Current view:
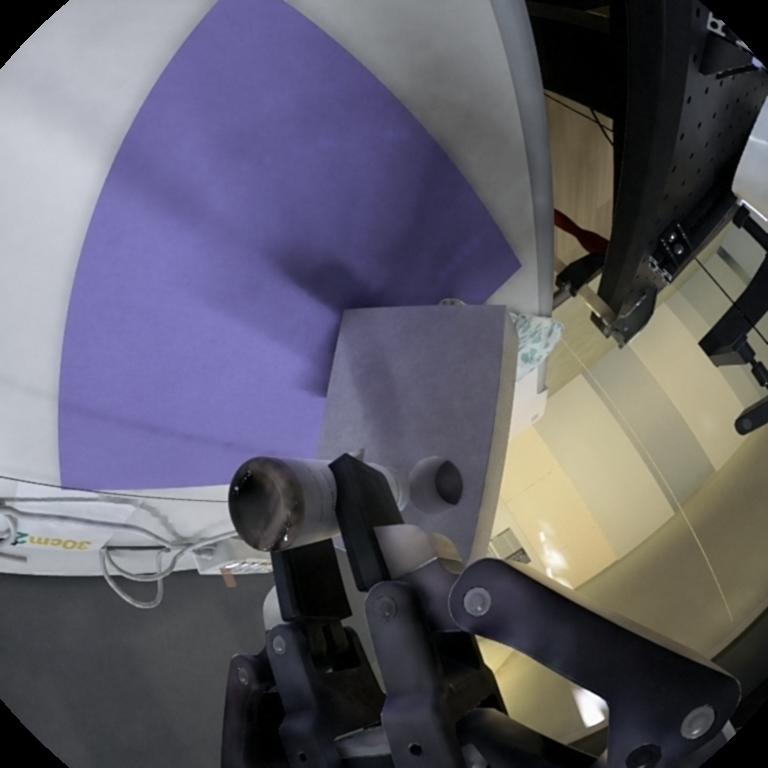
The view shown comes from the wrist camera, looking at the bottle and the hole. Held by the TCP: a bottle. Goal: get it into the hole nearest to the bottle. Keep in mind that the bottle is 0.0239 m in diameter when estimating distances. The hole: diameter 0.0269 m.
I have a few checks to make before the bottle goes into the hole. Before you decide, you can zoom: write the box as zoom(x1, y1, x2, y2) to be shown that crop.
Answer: zoom(190, 330, 510, 650)
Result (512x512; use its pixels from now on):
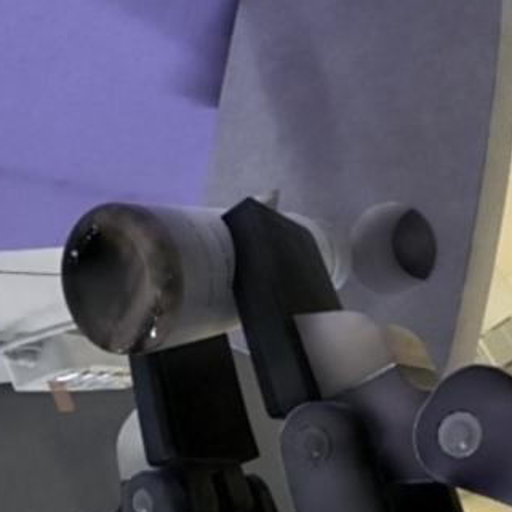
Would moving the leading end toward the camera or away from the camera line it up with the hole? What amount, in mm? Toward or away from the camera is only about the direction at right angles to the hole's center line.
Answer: Toward, 15.4 mm
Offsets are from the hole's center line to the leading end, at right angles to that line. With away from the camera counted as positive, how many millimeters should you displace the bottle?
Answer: -15.4 mm
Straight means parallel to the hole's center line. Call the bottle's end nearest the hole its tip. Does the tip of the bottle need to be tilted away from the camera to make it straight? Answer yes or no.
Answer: no
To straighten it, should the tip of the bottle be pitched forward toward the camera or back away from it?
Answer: The tip should be pitched forward toward the camera.
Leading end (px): x=316, y=257
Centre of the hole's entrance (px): x=390, y=249
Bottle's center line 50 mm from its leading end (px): x=210, y=270
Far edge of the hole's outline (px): x=348, y=256
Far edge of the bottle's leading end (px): x=282, y=262
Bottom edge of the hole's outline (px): x=398, y=295
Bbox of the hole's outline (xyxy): [347, 202, 436, 295]
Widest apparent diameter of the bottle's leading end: 77 px
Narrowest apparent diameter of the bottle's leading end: 71 px
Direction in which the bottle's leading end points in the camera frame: [0.41, 0.23, 0.88]
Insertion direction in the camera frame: [0.49, 0.21, 0.85]
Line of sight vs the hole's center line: 21°
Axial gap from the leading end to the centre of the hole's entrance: 15.3 mm
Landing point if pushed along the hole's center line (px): x=341, y=254
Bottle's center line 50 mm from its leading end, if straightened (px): x=192, y=271
